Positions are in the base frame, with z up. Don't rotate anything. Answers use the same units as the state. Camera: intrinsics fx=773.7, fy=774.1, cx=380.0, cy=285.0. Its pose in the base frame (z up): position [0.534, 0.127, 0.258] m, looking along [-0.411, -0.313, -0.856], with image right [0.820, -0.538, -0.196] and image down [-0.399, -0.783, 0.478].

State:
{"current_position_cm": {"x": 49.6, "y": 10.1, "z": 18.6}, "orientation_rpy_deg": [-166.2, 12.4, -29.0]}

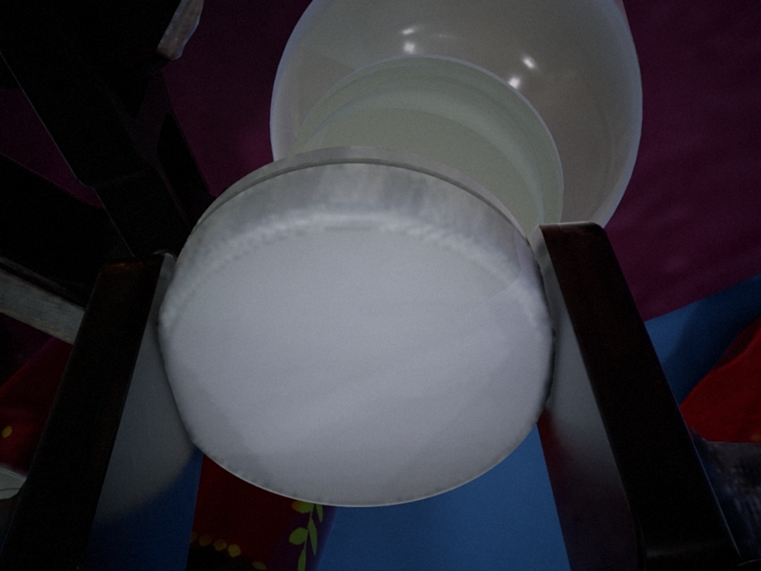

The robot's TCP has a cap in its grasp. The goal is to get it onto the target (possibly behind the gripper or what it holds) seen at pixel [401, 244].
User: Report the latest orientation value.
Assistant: [-166.2, 12.4, -29.0]

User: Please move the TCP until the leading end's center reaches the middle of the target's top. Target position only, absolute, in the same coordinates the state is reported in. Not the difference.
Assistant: {"x": 49.7, "y": 10.0, "z": 16.9}
